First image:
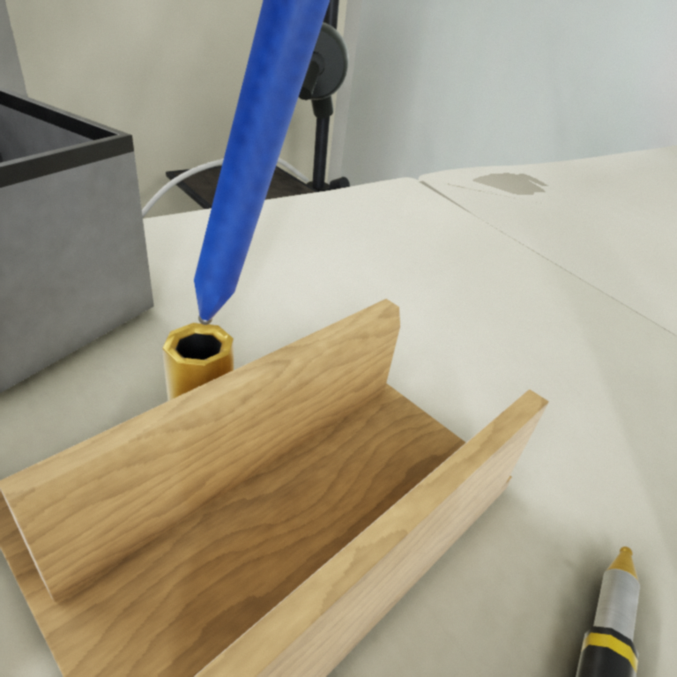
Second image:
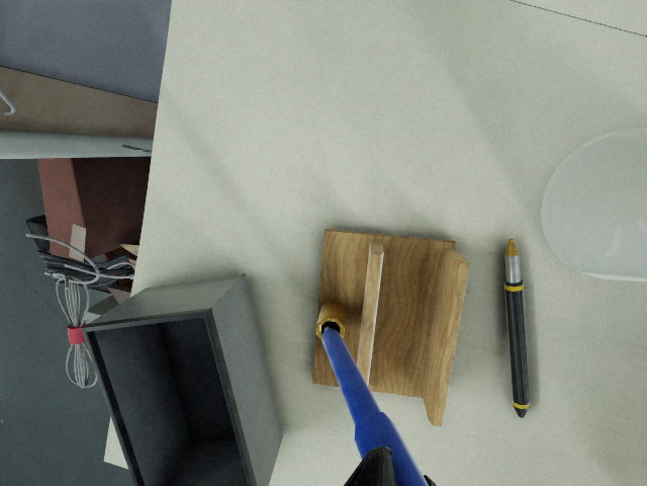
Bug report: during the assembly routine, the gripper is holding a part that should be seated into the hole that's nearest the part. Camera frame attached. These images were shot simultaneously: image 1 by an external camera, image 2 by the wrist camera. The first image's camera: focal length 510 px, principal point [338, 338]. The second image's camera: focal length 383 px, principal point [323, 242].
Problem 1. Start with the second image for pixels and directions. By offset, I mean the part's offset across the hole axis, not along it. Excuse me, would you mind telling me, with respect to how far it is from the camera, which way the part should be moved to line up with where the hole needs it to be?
Farther from the camera
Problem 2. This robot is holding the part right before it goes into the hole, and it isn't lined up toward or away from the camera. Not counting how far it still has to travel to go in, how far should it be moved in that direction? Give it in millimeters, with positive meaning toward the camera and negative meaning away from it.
-2.8 mm
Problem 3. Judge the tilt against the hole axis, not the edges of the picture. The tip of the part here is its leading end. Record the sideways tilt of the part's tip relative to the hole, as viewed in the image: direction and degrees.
Left, 13.8°
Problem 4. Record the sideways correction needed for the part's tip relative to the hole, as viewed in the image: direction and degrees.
Right, 13.8°
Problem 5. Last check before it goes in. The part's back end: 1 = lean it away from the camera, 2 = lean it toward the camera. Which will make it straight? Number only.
1
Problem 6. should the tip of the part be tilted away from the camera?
no
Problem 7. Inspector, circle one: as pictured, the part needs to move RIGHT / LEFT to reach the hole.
Right
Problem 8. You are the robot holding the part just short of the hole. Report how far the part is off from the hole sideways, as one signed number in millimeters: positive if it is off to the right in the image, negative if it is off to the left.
-2.3 mm
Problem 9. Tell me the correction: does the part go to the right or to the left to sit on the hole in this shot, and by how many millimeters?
To the right, 2.3 millimeters
